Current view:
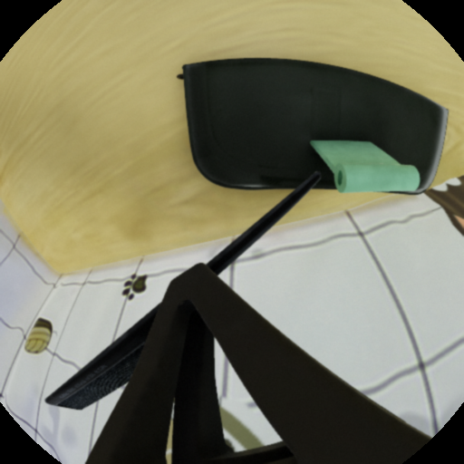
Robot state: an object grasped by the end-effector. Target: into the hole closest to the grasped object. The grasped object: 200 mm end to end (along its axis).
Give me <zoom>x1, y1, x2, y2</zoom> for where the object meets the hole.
<zoom>250, 120, 380, 250</zoom>
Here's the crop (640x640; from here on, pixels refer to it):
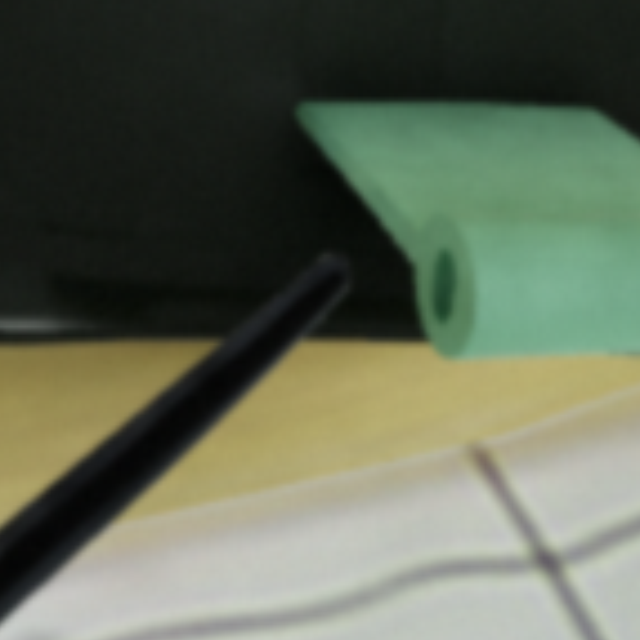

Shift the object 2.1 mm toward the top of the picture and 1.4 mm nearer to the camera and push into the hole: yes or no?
No. That move goes the wrong way. Swing the object's back end 29° toward the top of the picture and 26° further from the camera, pivoting on its leading end. Move the object 2.1 mm toward the bottom of the picture and 1.4 mm nearer to the camera. Then slide it straight in.
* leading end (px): (344, 266)
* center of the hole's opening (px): (443, 286)
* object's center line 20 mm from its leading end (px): (202, 393)
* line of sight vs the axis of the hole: 65°
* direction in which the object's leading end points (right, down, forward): [0.76, -0.64, 0.16]
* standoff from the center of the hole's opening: 9.1 mm
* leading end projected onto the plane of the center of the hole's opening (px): (435, 263)
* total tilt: 38°
